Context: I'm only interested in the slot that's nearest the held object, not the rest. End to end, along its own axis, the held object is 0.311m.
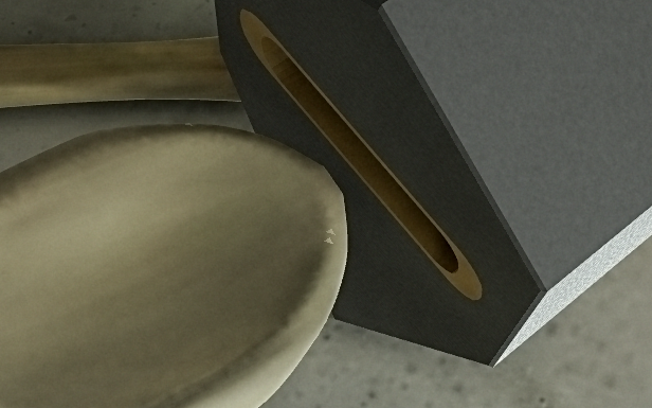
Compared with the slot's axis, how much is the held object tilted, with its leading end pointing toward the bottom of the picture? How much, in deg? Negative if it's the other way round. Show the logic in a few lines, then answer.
Leading end at (333, 184)
50 mm back along its center line: (64, 322)
If it were straight, that would be at (85, 358)
The difference has a component of 41.1 px toward the top of the picture
At about 6.4 px/mm, that's 41.1 / 6.4 = 6.4 mm
Its rear end leans asin(6.4 / 50) = 7° that way, so its leading end points toward the bottom of the picture
=> 7

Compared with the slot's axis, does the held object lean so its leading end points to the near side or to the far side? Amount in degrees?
5° to the far side
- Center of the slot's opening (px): (357, 154)
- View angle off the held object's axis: 70°
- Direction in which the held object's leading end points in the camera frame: [0.76, -0.45, 0.47]
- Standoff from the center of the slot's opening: 6.5 mm
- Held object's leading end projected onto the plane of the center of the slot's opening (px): (362, 164)
